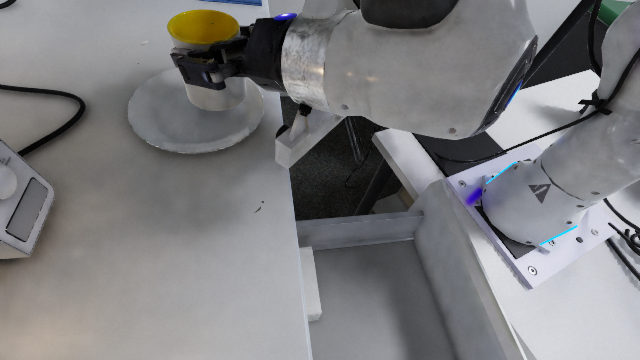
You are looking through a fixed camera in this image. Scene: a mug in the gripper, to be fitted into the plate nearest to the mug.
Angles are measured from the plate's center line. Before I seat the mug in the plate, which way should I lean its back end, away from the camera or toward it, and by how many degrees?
Toward the camera, by 2.3 degrees.
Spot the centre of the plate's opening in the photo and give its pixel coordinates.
(199, 103)
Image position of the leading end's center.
(218, 92)
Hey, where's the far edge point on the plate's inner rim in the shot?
(192, 66)
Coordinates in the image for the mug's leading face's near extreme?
(222, 110)
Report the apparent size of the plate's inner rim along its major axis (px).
133 px
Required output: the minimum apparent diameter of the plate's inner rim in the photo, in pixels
85 px
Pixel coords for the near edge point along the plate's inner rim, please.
(208, 150)
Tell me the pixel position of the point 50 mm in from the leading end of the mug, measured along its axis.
(211, 60)
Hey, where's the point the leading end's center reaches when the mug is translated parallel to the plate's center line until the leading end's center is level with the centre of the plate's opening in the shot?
(219, 101)
